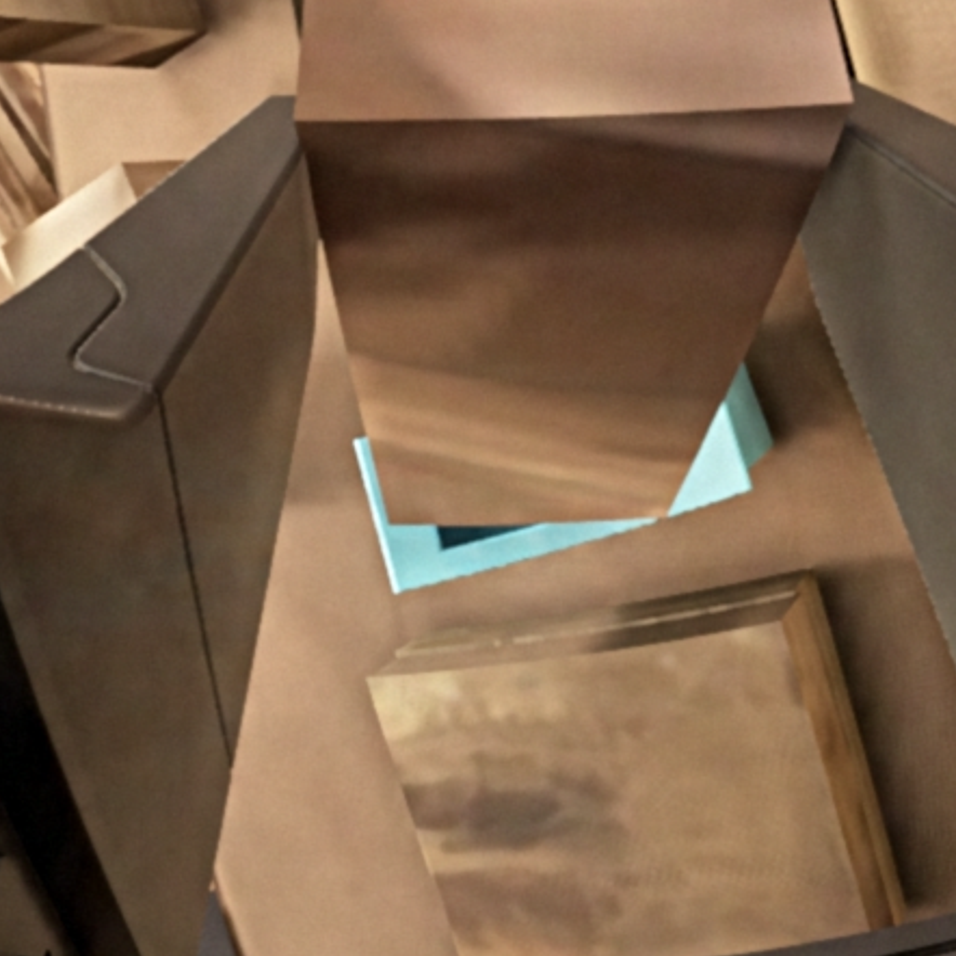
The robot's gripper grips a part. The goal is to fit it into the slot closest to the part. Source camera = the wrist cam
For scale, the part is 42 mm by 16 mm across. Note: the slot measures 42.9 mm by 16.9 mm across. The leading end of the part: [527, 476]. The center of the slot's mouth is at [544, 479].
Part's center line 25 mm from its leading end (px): [532, 425]
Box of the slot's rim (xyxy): [415, 401, 672, 554]
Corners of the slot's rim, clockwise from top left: [415, 466], [646, 401], [672, 487], [439, 554]
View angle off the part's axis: 17°
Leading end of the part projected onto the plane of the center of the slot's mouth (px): [524, 475]
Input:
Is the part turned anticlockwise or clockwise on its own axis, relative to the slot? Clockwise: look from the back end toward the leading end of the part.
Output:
Clockwise
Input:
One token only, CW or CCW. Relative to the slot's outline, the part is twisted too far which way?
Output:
CW
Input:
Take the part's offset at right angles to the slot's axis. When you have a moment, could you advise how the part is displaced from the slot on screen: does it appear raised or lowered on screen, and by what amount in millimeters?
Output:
Raised, 1 mm
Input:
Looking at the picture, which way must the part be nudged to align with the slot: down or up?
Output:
Down
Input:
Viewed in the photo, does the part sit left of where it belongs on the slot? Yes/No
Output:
Yes
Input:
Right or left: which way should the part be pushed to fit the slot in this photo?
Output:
It should be pushed to the right.
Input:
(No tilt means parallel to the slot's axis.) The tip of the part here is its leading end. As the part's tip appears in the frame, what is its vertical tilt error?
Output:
Tip tilted down
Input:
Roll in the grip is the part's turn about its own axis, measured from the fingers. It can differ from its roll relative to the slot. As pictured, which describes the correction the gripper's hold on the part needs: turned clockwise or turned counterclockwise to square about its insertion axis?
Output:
It needs to be turned counterclockwise.
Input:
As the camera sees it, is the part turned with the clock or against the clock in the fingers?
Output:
with
